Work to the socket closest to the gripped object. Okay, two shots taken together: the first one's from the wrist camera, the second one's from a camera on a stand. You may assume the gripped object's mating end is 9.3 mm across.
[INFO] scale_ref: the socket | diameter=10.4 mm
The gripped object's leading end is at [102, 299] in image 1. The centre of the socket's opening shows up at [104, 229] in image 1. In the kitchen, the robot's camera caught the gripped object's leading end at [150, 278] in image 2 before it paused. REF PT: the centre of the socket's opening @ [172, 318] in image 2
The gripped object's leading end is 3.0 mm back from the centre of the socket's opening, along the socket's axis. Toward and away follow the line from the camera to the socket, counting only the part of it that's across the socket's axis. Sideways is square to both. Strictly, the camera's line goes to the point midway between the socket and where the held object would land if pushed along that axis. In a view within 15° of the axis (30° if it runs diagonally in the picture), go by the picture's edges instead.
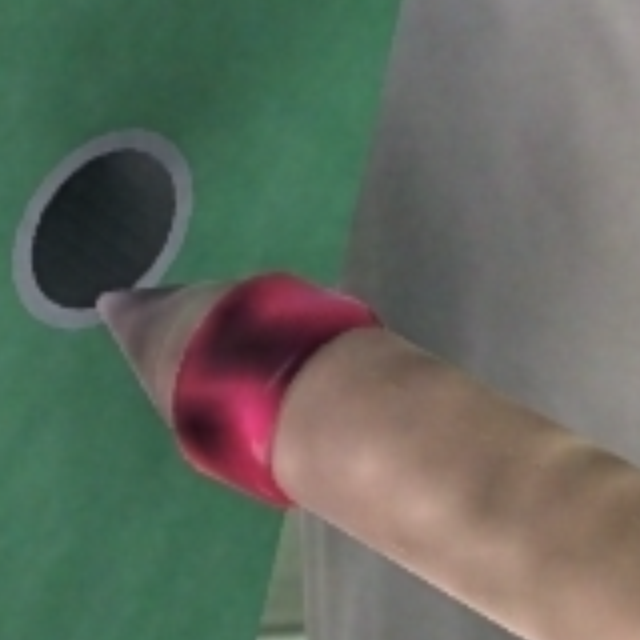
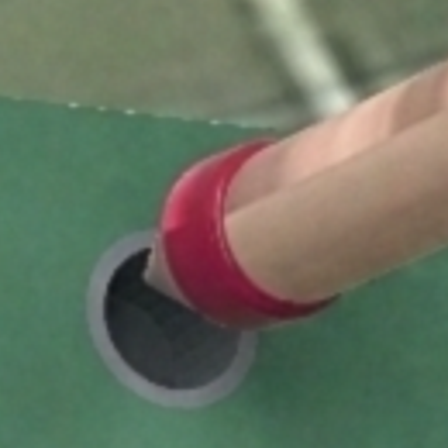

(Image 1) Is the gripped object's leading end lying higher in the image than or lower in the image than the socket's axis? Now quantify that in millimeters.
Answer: 3.4 mm lower
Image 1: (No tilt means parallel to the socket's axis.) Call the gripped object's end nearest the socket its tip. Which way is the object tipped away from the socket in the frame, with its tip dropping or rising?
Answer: dropping
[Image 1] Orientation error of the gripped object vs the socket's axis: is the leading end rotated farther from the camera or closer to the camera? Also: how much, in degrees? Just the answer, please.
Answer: 4° closer
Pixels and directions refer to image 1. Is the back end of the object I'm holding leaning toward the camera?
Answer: No.
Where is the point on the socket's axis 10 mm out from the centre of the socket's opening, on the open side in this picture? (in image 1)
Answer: [206, 300]
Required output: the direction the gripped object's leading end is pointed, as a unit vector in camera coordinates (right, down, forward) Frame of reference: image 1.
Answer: [-0.79, -0.29, 0.55]
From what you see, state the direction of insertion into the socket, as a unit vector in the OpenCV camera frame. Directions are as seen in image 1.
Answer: [-0.71, -0.32, 0.63]
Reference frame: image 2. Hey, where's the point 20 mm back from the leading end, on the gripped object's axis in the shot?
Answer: [290, 217]
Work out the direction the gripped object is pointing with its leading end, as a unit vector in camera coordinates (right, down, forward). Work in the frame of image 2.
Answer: [-0.49, 0.19, 0.85]
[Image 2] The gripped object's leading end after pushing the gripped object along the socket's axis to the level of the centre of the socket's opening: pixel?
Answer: [132, 291]
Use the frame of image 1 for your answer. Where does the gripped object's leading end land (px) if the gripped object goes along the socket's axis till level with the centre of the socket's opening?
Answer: [73, 278]
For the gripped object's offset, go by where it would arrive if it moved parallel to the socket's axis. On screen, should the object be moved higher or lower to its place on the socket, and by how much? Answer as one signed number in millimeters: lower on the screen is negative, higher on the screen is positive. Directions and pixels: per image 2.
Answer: -3.1 mm
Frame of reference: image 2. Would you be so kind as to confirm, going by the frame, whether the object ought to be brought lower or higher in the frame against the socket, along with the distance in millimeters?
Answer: Lower, 3.1 mm
